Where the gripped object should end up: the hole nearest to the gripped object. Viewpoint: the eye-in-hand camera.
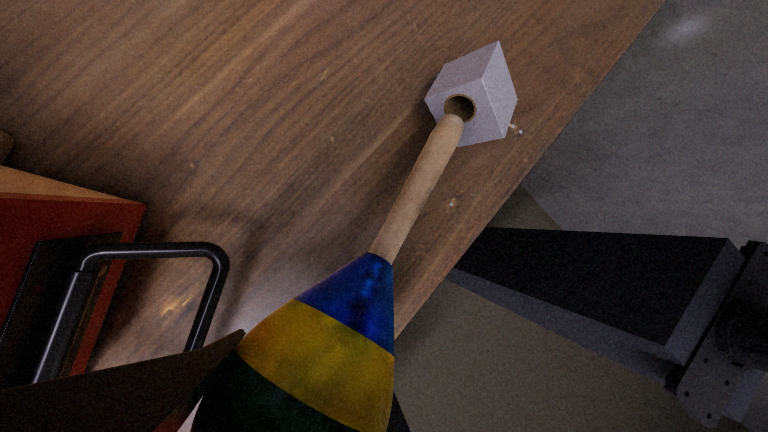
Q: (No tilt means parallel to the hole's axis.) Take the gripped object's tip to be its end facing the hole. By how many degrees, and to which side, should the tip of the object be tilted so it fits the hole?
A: 1.9° to the left
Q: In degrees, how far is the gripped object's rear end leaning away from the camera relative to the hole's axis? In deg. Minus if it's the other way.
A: -0.5
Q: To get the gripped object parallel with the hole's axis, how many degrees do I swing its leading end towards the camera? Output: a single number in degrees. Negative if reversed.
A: 0.5
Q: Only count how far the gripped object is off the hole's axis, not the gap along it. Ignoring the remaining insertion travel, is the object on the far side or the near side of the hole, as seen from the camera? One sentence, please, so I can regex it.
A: It is on the far side.
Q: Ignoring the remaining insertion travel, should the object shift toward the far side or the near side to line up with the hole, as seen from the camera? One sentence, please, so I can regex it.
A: It should shift toward the near side.
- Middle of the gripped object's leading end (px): [453, 122]
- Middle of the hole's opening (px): [459, 109]
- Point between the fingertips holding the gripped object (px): [307, 385]
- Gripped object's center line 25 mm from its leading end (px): [438, 149]
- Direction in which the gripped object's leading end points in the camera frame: [0.45, -0.77, 0.46]
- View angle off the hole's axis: 37.7°
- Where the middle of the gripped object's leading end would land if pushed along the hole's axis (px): [456, 114]
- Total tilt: 2.0°
